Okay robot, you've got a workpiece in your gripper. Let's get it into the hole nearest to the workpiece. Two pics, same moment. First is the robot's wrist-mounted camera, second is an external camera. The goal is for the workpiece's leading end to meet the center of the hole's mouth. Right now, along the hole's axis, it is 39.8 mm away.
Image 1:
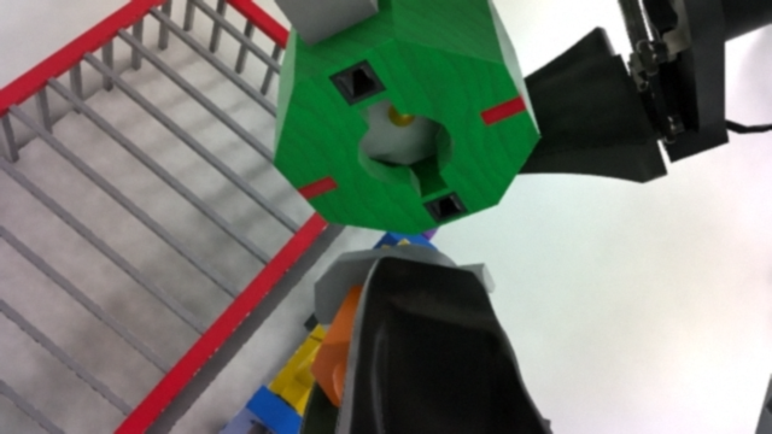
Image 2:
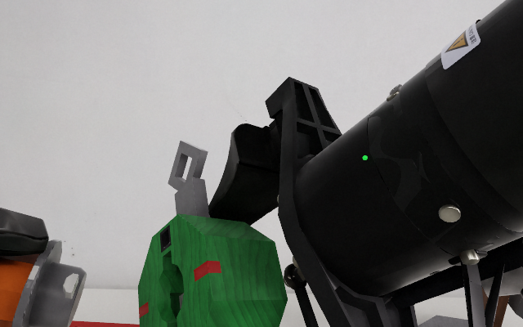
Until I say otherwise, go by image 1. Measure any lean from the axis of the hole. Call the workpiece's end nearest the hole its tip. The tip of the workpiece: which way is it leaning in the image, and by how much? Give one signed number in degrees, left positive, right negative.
-22°
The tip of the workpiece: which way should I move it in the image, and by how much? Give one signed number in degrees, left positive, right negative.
22°
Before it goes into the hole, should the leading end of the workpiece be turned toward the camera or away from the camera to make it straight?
toward
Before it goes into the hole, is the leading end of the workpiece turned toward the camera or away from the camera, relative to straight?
away
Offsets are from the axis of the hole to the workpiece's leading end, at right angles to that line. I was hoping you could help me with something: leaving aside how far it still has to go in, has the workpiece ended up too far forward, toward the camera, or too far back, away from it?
back
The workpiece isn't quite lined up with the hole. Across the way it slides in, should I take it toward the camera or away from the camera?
toward
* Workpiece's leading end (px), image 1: (421, 277)
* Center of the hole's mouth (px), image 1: (405, 151)
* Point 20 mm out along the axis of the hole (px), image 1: (411, 207)
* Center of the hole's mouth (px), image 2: (169, 292)
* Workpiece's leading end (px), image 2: (77, 300)
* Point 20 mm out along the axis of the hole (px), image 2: (127, 293)
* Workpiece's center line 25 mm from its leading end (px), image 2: (8, 286)
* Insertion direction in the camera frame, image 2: [0.77, 0.18, 0.61]
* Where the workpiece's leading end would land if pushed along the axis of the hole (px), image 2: (170, 297)
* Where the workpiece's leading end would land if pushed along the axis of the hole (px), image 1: (408, 157)
